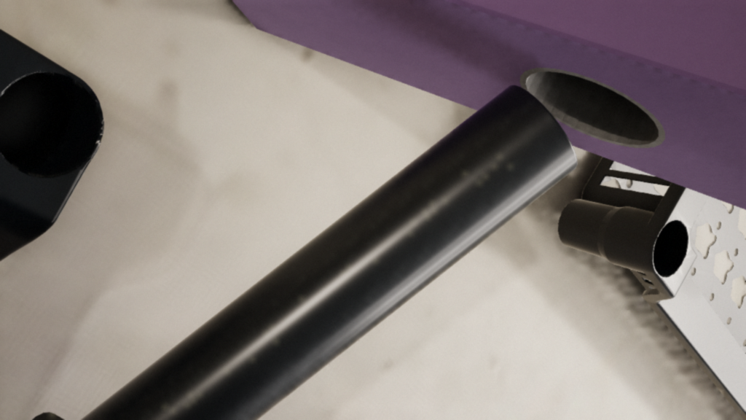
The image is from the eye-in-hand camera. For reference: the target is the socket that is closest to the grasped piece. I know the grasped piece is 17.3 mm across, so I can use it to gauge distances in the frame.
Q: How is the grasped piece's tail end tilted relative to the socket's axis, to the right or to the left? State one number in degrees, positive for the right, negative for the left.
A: -25
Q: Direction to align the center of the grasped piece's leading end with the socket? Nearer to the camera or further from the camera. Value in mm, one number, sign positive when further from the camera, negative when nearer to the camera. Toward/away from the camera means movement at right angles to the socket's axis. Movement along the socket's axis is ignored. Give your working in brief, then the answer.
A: Leading end at (542, 126), socket at (590, 109)
Gap along the axis ≈ 6.4 mm
Pushed straight in, it lands at (559, 93)
Its miss has a component of 1.5 px nearer to the camera
Scale that way ≈ 2.09 px/mm
Offset = 1.5 / 2.09 = 0.7 mm
=> 0.7
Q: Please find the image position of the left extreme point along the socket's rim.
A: (525, 80)
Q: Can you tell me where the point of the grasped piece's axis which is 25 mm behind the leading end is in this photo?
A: (423, 220)
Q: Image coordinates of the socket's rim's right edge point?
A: (656, 139)
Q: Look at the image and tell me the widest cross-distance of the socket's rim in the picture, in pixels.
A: 143 px
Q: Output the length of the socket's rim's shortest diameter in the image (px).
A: 49 px
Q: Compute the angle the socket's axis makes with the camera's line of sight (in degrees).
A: 70°
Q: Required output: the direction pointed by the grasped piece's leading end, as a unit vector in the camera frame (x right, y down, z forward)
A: [0.79, -0.61, 0.07]
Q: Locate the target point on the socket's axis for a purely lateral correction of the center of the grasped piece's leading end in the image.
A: (574, 142)
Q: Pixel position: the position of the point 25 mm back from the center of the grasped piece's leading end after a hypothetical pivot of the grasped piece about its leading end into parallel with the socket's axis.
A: (475, 261)
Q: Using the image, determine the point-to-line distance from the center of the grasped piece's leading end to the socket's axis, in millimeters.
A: 5.8 mm
